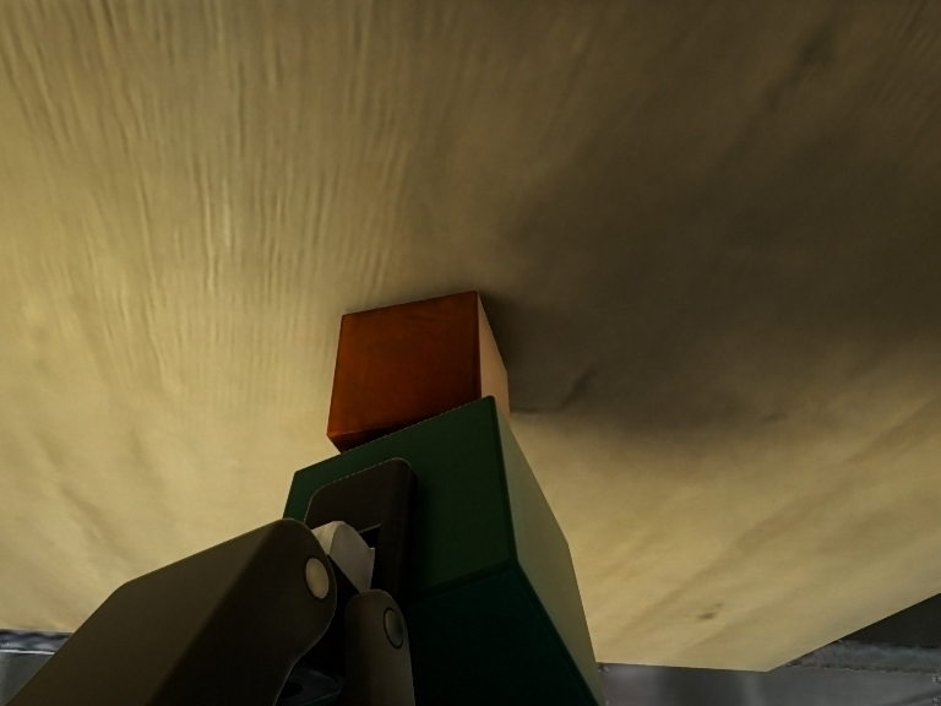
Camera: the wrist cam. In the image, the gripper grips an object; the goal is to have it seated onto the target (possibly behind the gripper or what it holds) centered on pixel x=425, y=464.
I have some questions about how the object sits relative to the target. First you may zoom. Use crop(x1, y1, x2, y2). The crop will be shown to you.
crop(210, 226, 690, 706)
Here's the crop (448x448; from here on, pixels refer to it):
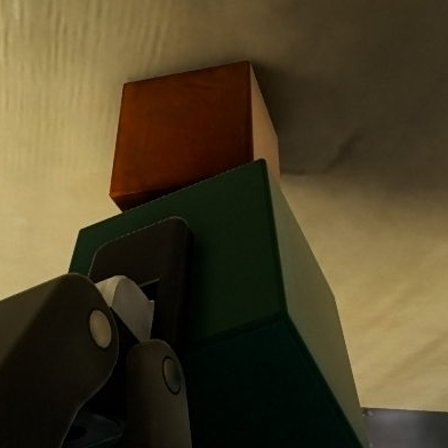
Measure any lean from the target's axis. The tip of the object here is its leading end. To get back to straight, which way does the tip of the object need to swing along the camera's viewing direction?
Toward the camera
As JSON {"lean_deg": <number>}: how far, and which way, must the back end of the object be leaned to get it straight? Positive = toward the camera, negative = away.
{"lean_deg": -23}
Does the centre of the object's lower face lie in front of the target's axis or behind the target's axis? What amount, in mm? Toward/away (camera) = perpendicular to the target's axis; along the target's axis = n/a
In front, 2.3 mm
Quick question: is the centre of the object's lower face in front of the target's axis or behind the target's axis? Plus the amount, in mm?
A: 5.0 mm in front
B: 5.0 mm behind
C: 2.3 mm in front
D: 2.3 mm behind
C
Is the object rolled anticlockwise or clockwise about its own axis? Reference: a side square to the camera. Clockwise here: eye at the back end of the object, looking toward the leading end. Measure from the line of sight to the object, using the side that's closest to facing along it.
Anticlockwise
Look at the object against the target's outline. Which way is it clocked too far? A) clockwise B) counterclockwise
B
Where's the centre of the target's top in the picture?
(201, 222)
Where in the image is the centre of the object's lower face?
(212, 263)
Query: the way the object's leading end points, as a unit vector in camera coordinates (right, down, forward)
[-0.04, -0.48, 0.87]
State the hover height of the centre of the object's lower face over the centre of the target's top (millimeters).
13.4 mm
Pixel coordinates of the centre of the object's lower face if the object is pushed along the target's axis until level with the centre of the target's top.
(213, 218)
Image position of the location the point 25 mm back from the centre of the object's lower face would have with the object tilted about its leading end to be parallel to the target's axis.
(210, 361)
